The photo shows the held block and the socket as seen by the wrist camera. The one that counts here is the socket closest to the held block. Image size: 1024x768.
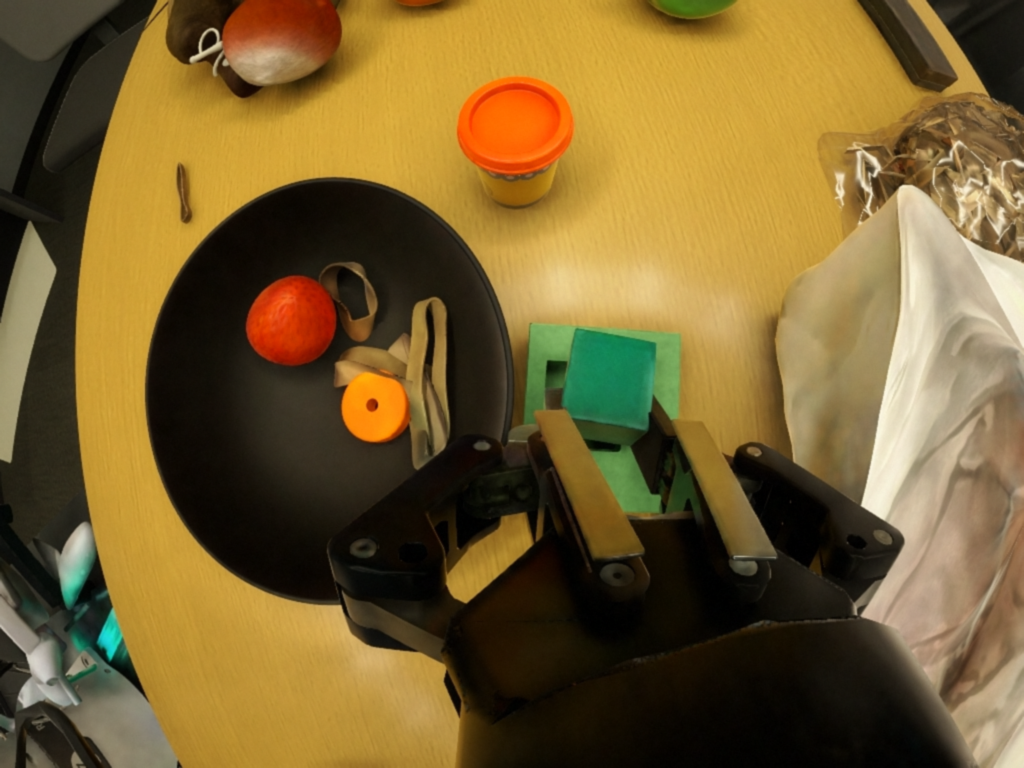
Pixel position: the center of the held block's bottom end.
[599, 399]
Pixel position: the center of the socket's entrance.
[583, 406]
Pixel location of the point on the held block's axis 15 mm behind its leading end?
[605, 386]
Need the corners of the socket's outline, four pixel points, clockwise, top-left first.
[545, 359], [625, 364], [620, 452], [540, 448]
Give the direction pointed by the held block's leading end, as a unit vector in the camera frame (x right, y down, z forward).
[0.03, 0.34, 0.94]
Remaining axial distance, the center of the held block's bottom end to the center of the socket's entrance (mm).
Unclear when looking along the axis: probably 0 to 15 mm. A look from the side would settle it.
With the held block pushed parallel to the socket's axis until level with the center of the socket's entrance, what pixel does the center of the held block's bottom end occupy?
[597, 399]
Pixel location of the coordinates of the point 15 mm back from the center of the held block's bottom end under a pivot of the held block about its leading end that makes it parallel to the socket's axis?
[605, 397]
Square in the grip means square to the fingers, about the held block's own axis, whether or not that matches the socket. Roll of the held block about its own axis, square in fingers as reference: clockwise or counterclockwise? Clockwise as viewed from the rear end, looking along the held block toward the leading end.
Clockwise
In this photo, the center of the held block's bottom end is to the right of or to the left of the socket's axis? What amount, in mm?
6 mm right
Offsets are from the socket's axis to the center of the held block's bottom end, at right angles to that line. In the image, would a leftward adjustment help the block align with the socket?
Yes
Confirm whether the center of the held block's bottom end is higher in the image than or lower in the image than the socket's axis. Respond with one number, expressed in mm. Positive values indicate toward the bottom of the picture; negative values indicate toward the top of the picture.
-3
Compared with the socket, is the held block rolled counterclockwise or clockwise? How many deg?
7 degrees clockwise
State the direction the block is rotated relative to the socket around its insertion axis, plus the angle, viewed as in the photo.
clockwise, 7°
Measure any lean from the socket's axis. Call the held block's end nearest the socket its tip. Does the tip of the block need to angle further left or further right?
Further right
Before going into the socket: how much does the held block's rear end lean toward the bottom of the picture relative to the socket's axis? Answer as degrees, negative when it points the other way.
-16
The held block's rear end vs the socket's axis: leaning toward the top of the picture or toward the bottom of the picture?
Up
